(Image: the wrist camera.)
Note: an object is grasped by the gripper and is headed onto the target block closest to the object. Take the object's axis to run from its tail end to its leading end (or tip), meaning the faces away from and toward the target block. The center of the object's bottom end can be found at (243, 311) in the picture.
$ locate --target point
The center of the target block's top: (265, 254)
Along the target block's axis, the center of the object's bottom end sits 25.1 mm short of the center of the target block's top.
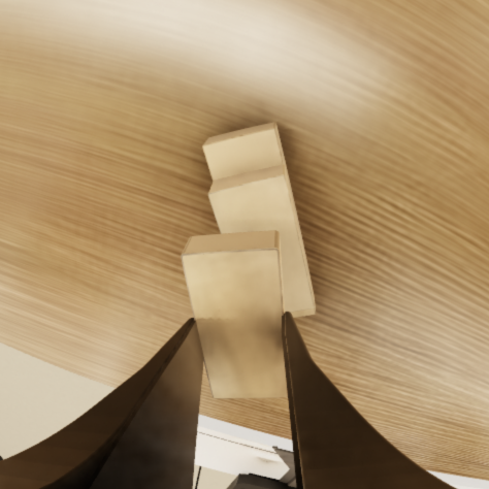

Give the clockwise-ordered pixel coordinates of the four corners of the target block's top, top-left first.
(205, 192), (285, 174), (315, 309), (248, 320)
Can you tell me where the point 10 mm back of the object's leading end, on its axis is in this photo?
(241, 327)
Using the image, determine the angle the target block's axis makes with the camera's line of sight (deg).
30
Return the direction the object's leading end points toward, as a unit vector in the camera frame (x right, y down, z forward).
[0.04, -0.56, 0.83]
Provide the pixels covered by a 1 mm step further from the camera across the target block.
2.2
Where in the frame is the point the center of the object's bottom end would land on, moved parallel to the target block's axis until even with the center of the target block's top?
(248, 274)
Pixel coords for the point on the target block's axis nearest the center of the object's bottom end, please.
(262, 290)
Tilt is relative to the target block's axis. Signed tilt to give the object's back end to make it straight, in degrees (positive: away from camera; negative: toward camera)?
+5°
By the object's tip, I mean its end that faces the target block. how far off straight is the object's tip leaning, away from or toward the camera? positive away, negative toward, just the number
+5°
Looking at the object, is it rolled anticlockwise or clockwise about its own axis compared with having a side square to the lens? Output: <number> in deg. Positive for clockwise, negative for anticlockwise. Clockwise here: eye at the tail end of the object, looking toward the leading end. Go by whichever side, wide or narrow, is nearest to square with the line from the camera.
-14
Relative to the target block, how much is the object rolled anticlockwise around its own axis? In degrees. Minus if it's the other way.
-9
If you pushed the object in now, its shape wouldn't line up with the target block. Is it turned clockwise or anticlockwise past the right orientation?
It's turned clockwise past it.
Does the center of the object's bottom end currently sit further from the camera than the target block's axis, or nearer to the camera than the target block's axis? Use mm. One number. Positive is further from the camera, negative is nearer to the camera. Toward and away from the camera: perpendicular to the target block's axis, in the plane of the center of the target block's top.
10.1
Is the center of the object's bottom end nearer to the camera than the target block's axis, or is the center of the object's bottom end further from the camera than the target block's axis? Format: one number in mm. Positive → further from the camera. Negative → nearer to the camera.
10.1
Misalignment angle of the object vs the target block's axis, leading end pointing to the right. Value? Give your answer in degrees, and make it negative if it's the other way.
0
